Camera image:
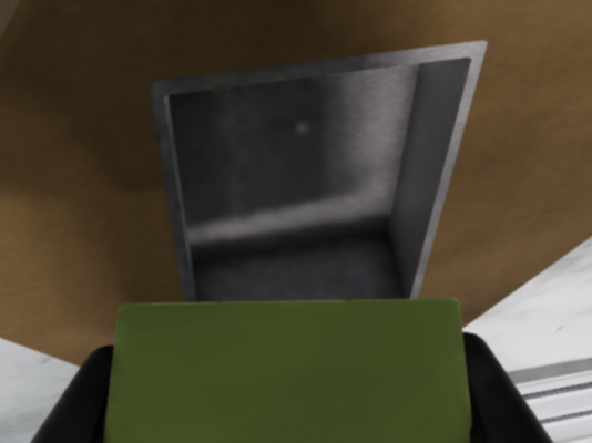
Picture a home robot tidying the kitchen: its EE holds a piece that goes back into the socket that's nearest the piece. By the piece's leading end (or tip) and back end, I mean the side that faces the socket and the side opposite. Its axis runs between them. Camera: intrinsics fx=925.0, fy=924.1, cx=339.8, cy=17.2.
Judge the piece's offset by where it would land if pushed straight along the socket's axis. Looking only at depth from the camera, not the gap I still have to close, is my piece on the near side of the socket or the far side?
It's on the far side.
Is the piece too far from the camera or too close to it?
Too far from the camera, by 3.0 mm.
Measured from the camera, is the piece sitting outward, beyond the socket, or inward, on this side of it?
Outward
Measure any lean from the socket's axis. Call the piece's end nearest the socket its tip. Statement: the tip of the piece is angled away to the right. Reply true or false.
true
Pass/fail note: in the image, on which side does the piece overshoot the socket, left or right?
Left
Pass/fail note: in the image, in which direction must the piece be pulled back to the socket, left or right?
Right
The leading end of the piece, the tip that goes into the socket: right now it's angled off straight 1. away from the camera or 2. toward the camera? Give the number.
2
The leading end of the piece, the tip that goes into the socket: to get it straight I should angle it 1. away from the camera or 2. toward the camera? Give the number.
1
